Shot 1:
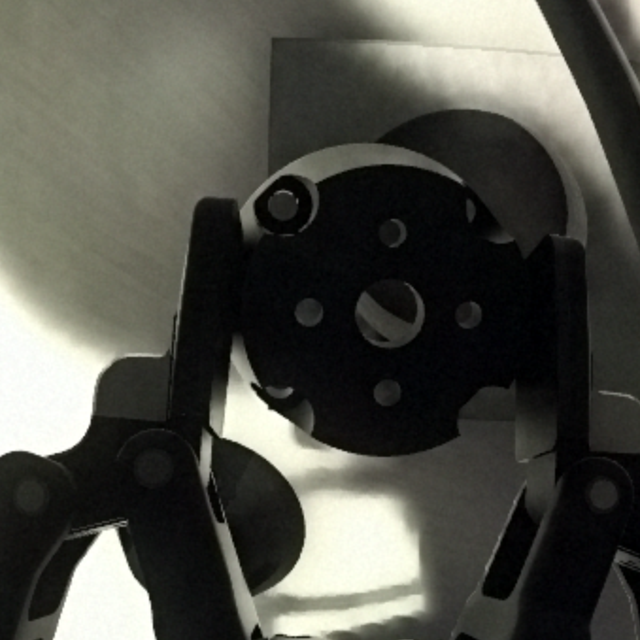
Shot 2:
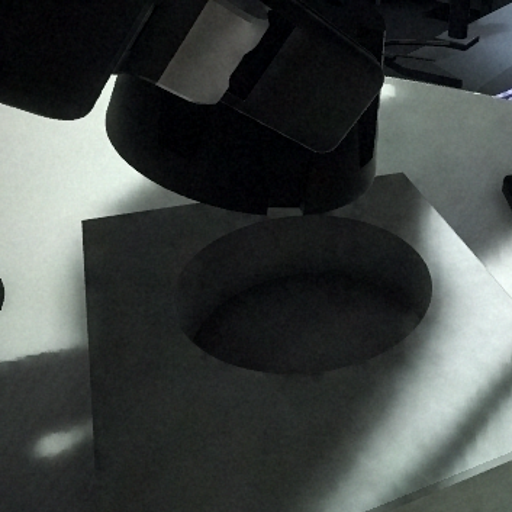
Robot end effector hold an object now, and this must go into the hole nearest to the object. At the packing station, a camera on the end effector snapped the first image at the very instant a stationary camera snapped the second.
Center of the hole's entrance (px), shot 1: [461, 238]
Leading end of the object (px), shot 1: [366, 293]
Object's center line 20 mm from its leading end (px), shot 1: [377, 303]
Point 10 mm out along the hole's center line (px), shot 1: [465, 248]
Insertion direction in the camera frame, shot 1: [0.01, -0.29, 0.96]
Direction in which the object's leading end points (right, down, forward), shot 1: [-0.13, -0.09, 0.99]
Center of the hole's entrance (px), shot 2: [308, 281]
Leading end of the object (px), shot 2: [252, 138]
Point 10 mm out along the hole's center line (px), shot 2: [306, 249]
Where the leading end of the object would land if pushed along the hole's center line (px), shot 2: [263, 239]
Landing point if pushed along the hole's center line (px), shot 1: [370, 258]
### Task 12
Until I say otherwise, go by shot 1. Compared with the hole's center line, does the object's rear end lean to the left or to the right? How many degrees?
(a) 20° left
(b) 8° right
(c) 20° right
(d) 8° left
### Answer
b
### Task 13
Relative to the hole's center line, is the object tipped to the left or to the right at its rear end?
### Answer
Right
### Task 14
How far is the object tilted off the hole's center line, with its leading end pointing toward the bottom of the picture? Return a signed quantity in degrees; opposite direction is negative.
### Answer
12
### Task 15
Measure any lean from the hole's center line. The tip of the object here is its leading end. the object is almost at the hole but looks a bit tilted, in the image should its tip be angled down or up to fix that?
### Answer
its tip should be angled up.
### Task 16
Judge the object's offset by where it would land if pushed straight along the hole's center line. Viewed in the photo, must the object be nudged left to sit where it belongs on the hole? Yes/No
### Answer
No
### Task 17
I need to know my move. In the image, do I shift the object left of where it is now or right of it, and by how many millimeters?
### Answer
Right of it, 22 mm
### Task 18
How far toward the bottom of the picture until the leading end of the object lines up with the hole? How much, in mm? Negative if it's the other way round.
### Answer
-5
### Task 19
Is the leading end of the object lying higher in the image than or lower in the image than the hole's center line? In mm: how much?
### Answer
Lower, 5 mm
